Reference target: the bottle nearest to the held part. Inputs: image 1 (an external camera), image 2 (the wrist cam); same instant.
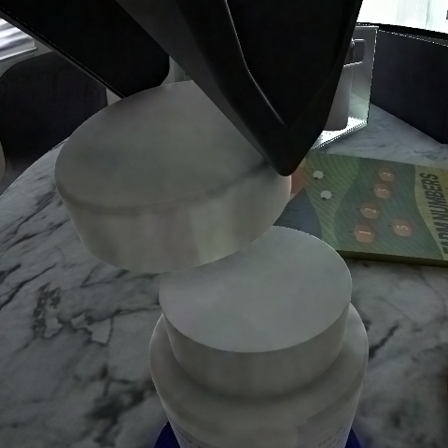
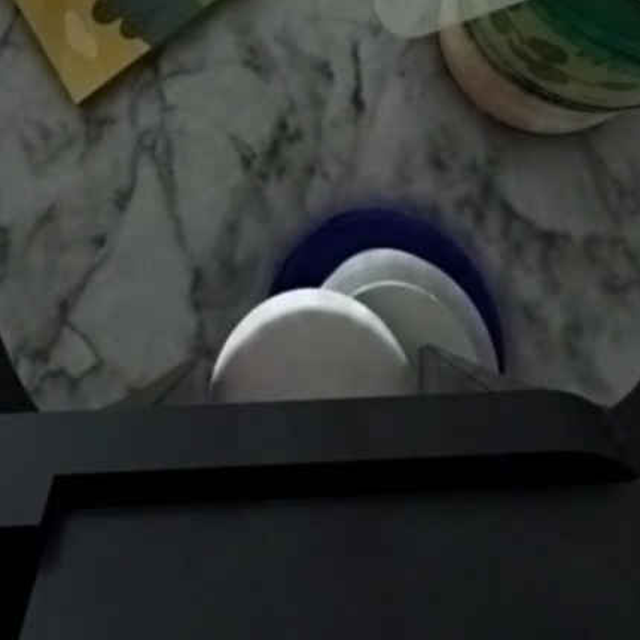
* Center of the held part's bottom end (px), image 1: (181, 189)
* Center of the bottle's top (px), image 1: (254, 277)
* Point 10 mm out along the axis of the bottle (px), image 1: (253, 236)
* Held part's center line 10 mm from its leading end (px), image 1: (172, 150)
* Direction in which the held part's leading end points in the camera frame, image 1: [-0.01, 0.57, 0.82]
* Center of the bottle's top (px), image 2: (398, 384)
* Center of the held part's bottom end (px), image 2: (312, 410)
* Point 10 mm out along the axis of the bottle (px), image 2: (400, 393)
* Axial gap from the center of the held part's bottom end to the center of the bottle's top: 14.6 mm
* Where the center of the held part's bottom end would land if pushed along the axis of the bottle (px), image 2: (317, 396)
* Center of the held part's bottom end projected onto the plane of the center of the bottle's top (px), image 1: (189, 245)
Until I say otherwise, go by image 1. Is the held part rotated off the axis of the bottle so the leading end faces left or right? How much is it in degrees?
3° right
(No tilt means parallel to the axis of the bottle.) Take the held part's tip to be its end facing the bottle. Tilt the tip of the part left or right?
Left
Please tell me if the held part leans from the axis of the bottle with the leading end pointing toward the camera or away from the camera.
Away
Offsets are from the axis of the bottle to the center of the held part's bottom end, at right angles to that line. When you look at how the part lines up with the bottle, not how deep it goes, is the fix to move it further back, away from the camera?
No
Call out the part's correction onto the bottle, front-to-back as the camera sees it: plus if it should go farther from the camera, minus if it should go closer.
-14.2 mm
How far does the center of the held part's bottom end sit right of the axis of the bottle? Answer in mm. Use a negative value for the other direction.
-13.5
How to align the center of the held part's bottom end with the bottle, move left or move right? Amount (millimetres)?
13.5 mm right
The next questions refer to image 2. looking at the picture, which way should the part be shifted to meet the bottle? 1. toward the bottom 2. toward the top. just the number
2
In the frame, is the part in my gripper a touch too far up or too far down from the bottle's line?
down
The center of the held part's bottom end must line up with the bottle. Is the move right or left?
Right
